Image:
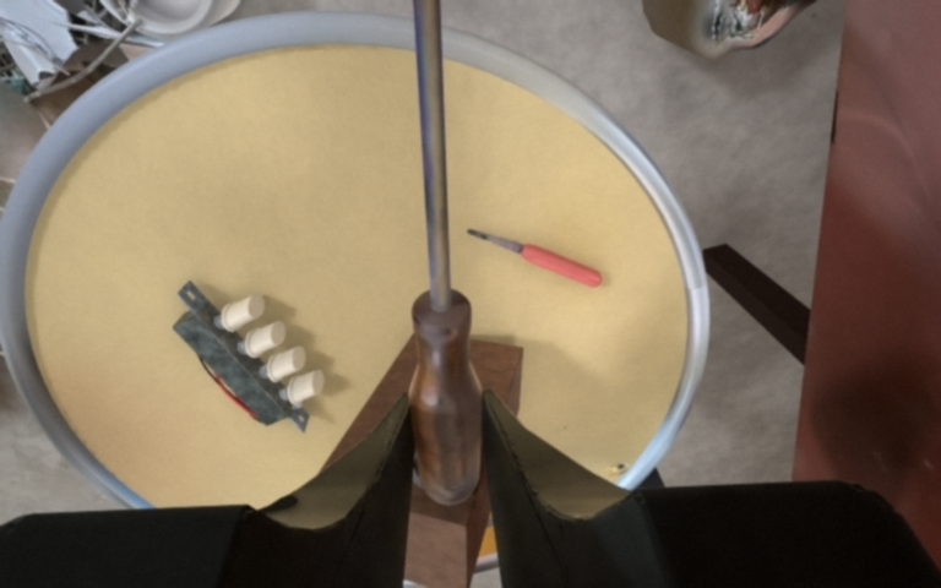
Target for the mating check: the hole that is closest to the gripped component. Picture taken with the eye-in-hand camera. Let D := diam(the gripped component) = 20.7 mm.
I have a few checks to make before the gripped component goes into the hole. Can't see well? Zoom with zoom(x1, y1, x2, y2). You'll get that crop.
zoom(340, 278, 650, 588)
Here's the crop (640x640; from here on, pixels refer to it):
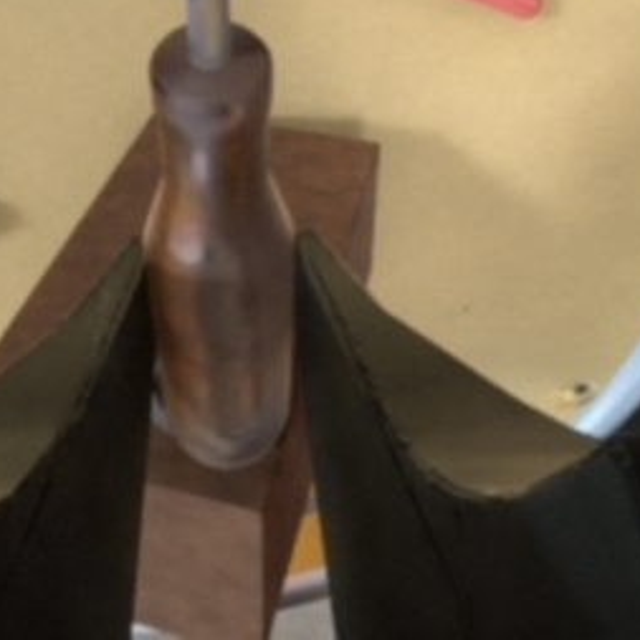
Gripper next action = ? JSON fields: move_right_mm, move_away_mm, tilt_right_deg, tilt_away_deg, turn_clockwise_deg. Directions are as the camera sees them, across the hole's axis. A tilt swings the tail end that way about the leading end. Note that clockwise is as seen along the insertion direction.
{"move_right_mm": -2.4, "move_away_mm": 12.6, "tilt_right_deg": 1, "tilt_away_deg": 11, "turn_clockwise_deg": 0}
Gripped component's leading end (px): (227, 420)
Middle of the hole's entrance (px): (212, 381)
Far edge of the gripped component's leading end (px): (225, 371)
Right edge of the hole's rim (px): (271, 378)
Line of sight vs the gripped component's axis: 27°
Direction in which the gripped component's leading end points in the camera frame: [-0.01, 0.75, 0.66]
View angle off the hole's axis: 41°
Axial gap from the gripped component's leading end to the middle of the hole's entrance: 4.9 mm
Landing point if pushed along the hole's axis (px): (228, 439)
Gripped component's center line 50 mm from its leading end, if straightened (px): (220, 189)
